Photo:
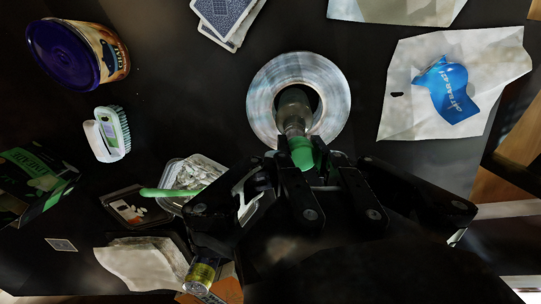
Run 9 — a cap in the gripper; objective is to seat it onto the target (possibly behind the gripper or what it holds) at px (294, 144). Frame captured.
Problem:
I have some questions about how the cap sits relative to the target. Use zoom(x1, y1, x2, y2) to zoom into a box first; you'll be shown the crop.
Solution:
zoom(250, 80, 350, 180)
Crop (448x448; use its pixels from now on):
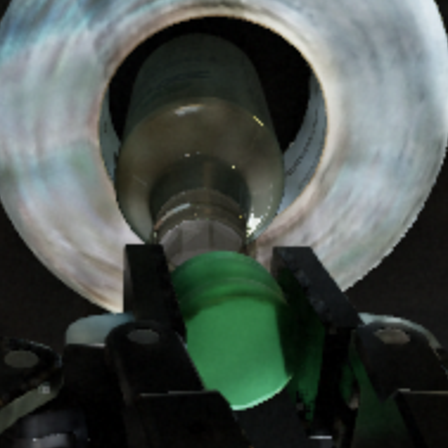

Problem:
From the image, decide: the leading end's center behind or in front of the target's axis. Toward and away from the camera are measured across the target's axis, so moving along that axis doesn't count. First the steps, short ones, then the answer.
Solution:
Leading end at [216, 308], target at [202, 289]
Gap along the axis ≈ 14.8 mm
Pushed straight on, it lands at [214, 275]
Its miss has a component of 13.7 px toward the viewer
Scale that way ≈ 4.16 px/mm
Offset = 13.7 / 4.16 = 3.3 mm
Answer: In front

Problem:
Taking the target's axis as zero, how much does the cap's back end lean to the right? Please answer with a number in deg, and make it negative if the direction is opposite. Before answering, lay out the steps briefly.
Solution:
Leading end at [216, 308]
10 mm back along its center line: [225, 332]
If it were straight, that would be at [217, 334]
The difference has a component of 7.6 px to the right
At about 5.37 px/mm, that's 7.6 / 5.37 = 1.4 mm
Its back end leans asin(1.4 / 10) = 8° that way, so its leading end points to the left
Answer: +8
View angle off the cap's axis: 29°
